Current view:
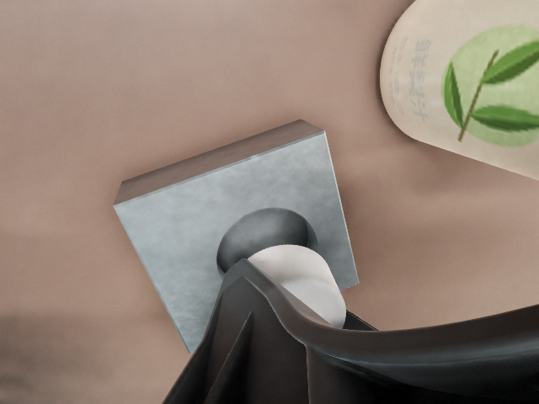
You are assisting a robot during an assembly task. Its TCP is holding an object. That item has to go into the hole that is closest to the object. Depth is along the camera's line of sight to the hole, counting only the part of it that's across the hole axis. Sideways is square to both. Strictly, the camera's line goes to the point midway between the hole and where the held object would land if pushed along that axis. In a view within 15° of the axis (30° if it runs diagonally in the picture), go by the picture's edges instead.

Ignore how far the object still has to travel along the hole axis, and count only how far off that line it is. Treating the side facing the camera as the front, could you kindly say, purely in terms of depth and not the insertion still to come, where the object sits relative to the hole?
Behind it

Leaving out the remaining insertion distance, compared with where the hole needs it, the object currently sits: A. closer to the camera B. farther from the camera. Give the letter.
B

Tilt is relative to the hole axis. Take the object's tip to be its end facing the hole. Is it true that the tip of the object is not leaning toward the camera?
No

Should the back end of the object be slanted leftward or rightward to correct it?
It should be slanted rightward.

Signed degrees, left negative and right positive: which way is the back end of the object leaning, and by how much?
-7°

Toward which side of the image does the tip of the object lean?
Right
